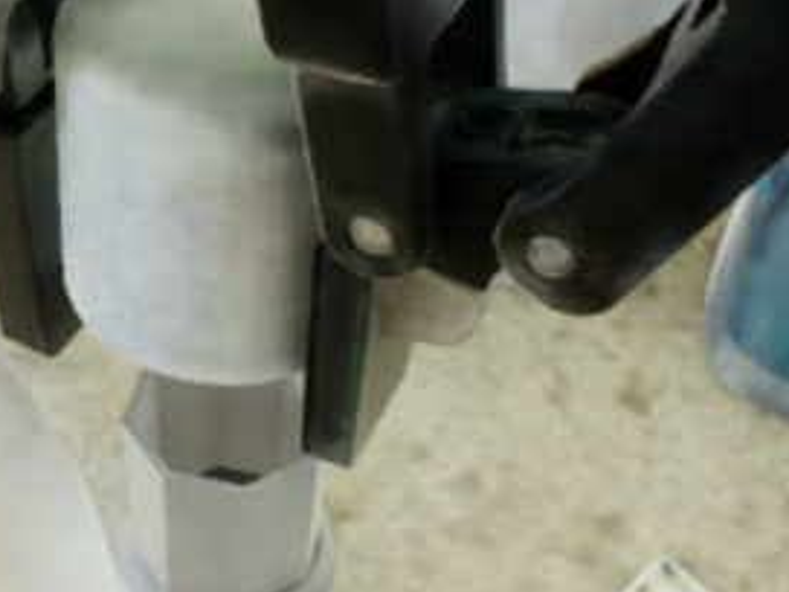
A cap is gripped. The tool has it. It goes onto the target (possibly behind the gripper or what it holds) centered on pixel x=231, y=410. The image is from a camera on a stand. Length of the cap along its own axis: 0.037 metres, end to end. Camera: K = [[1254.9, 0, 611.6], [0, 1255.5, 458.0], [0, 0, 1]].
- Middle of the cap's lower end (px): (215, 294)
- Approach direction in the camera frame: [-0.24, 0.59, 0.77]
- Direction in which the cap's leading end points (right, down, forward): [-0.27, 0.65, 0.71]
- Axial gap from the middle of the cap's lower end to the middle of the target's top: 28.3 mm
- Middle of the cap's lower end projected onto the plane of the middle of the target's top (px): (214, 430)

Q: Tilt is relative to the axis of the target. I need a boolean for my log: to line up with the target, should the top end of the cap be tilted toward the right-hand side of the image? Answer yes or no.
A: no

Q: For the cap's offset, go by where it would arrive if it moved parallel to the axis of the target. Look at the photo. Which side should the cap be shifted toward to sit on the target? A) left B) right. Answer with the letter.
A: B

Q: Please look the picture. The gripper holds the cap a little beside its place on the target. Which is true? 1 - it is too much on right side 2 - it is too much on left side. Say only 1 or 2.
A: 2

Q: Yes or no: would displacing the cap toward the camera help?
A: No

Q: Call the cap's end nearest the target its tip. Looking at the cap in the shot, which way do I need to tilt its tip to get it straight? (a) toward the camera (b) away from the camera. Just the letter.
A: b

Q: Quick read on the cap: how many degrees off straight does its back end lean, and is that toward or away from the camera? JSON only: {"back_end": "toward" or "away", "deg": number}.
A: {"back_end": "away", "deg": 4}
